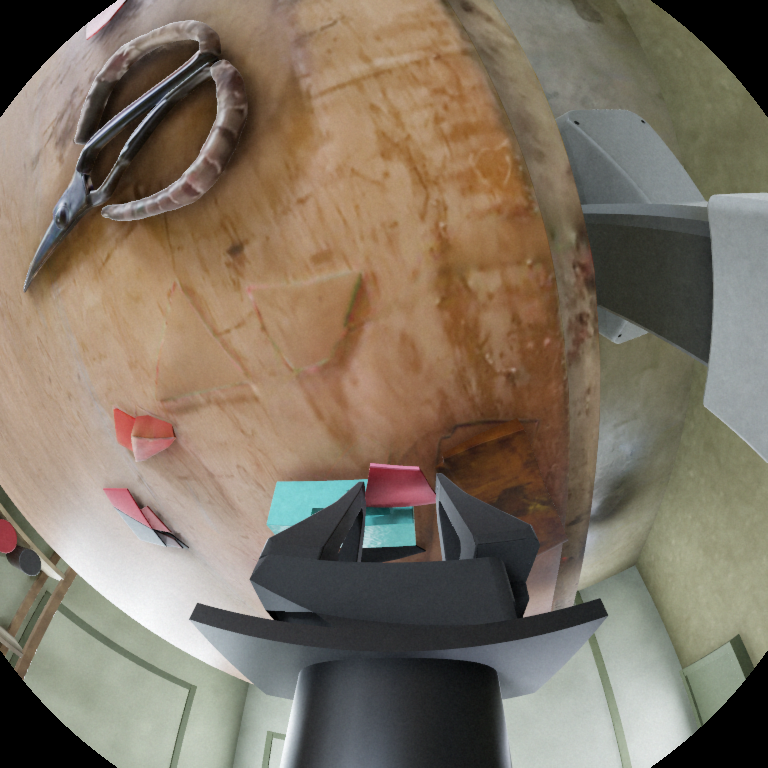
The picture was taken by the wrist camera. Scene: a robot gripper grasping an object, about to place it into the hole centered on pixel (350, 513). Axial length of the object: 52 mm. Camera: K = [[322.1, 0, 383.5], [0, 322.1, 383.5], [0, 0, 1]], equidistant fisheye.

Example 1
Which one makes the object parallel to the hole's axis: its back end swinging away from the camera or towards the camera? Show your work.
Leading end at (401, 505)
50 mm back along its center line: (391, 466)
If it were straight, that would be at (392, 447)
The difference has a component of 17.1 px towards the camera
At about 1.87 px/mm, that's 17.1 / 1.87 = 9.1 mm
Its back end leans asin(9.1 / 50) = 10° that way, so its leading end points away from the camera
So: Away
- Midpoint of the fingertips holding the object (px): (400, 487)
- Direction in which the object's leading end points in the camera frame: [0.13, 0.64, 0.76]
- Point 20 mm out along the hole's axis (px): (343, 495)
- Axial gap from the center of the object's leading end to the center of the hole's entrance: 4.4 mm
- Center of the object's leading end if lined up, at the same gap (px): (349, 509)
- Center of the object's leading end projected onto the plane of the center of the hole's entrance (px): (402, 509)
